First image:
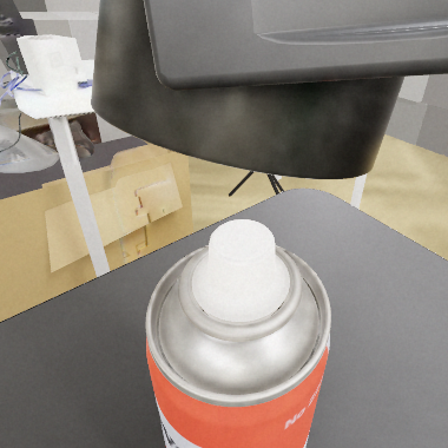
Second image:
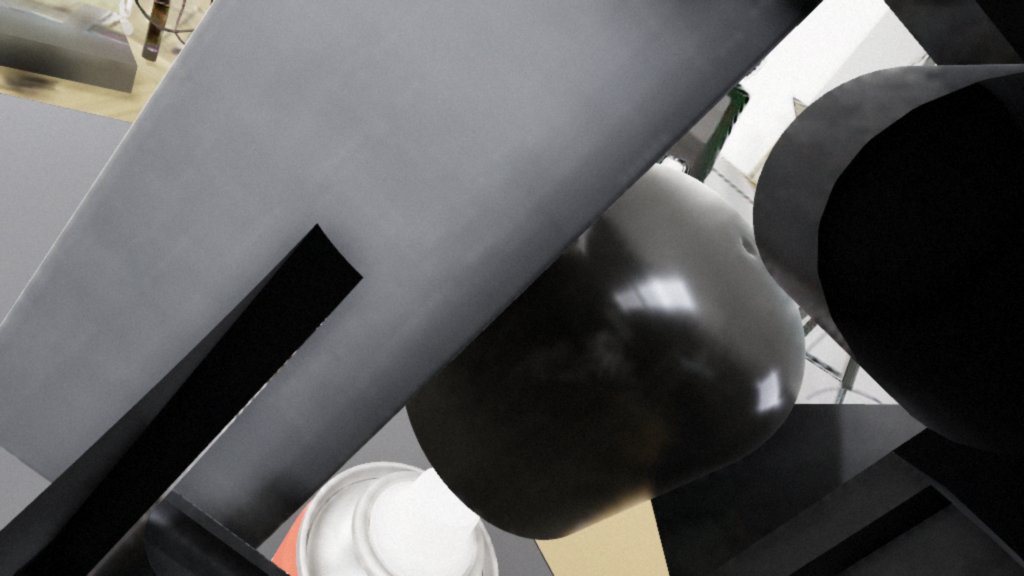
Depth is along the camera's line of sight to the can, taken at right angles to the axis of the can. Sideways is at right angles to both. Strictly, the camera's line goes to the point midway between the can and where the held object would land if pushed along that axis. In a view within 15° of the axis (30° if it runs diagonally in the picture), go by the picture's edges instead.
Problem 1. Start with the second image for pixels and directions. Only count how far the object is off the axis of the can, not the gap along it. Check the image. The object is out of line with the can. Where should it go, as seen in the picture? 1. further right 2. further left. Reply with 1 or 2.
1
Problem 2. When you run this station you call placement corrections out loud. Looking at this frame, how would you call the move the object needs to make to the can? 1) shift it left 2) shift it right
2
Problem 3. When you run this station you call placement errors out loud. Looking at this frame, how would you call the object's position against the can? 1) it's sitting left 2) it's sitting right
1
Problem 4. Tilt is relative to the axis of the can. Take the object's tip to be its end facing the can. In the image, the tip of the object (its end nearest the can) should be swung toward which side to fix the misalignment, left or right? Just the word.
right
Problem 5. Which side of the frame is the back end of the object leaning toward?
Right
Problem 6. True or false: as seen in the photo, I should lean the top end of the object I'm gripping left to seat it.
True
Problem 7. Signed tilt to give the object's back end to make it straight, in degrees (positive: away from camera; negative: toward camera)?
+7°
